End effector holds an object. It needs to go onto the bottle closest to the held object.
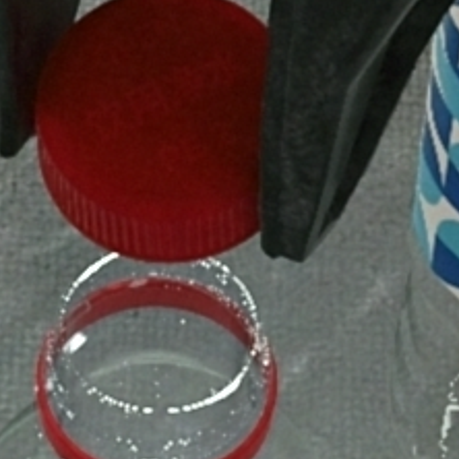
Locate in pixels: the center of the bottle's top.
(159, 327)

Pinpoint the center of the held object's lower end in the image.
(170, 143)

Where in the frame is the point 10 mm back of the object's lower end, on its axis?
(166, 100)

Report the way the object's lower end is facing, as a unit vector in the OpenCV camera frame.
[0.05, 0.44, 0.90]

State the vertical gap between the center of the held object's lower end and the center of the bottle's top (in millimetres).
33.9 mm

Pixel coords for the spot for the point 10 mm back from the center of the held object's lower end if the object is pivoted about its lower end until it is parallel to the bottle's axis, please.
(173, 88)

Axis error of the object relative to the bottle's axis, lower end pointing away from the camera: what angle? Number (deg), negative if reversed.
9

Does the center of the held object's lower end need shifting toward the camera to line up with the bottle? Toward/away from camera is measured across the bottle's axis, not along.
yes

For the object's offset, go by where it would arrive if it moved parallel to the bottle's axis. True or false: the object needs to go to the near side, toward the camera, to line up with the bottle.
True

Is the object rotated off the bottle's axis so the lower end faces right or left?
right

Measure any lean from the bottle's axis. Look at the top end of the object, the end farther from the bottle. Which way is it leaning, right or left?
Left

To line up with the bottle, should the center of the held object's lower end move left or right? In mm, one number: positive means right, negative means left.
-0.4
